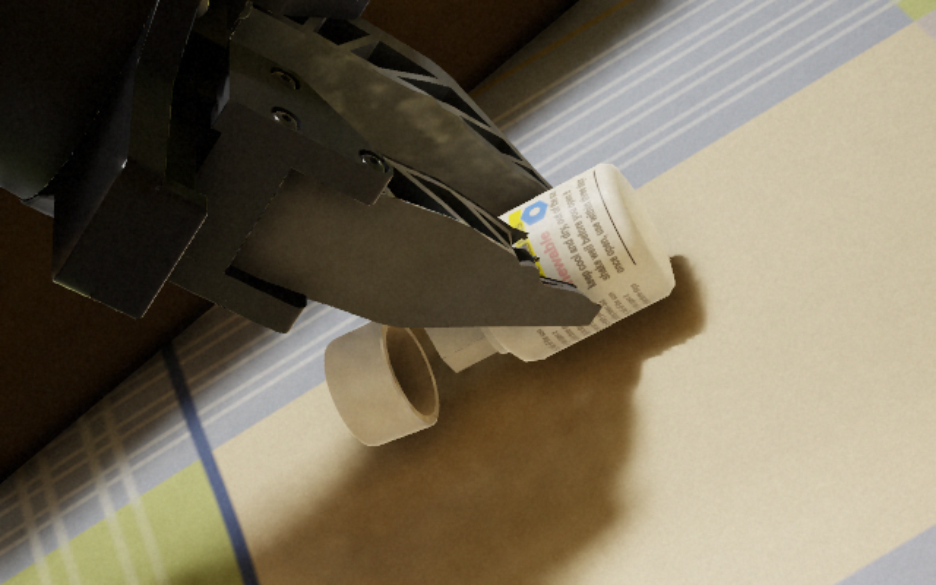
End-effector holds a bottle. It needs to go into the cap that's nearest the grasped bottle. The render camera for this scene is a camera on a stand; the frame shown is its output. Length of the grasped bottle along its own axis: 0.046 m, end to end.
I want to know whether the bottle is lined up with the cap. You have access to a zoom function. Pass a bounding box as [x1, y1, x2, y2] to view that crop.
[310, 140, 690, 520]
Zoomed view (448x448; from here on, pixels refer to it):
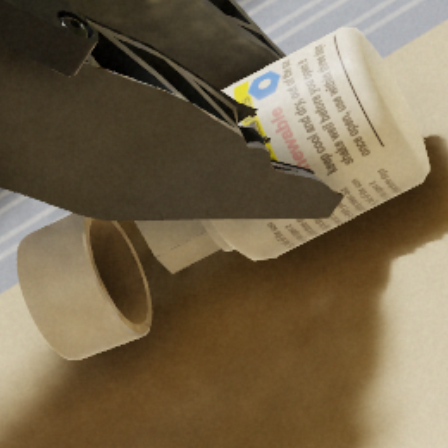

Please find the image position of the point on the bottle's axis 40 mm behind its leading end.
[363, 114]

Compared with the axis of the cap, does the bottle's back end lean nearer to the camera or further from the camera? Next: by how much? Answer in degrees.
further, 6°

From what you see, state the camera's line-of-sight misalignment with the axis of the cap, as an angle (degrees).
70°

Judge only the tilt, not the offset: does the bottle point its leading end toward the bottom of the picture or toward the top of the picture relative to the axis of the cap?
down

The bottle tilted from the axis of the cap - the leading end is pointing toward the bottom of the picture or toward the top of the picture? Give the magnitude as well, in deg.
down, 5°

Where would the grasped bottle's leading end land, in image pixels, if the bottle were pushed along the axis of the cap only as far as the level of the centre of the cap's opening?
[119, 237]

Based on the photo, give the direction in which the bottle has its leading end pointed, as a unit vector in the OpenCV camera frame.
[-0.87, 0.45, 0.20]

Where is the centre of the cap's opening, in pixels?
[118, 270]

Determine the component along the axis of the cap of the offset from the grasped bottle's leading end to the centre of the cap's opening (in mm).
5.7 mm

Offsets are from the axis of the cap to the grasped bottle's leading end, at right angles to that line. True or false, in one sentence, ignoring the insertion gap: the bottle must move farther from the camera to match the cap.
False, it must not move farther from the camera.

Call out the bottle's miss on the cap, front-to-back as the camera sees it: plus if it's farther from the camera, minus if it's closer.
+6.3 mm
